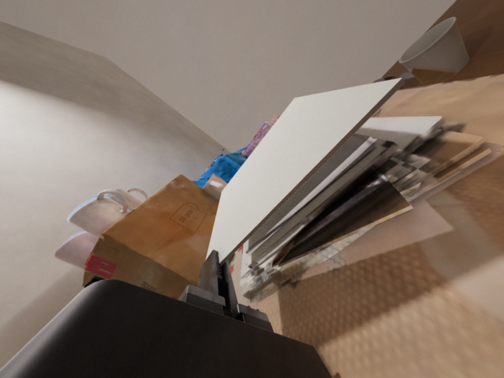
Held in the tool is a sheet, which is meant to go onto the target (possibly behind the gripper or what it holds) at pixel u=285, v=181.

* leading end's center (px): (260,169)
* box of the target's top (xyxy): [244, 126, 371, 254]
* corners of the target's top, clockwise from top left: (316,126), (371,136), (244,254), (249,200)
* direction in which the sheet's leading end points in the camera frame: [0.79, 0.52, 0.33]
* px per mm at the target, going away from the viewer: 0.2
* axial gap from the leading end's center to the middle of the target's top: 58 mm
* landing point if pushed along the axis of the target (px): (292,194)
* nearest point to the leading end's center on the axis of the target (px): (259,161)

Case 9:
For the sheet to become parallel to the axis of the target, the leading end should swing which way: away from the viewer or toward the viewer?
toward

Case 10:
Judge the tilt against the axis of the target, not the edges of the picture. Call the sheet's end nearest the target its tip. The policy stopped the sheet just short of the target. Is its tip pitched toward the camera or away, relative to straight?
Its tip is pitched away from the camera.

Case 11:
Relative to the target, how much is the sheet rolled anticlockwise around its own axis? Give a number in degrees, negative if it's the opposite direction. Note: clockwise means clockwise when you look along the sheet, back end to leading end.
1

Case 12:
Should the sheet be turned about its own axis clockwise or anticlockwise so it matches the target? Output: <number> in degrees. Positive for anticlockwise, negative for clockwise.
-1

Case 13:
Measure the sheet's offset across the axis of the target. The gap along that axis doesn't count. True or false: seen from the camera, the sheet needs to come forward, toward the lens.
False

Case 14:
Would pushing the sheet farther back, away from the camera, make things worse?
No

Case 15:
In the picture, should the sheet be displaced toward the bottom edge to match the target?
No

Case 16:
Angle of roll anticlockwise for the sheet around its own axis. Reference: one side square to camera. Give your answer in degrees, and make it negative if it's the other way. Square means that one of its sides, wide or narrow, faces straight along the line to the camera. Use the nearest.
-13
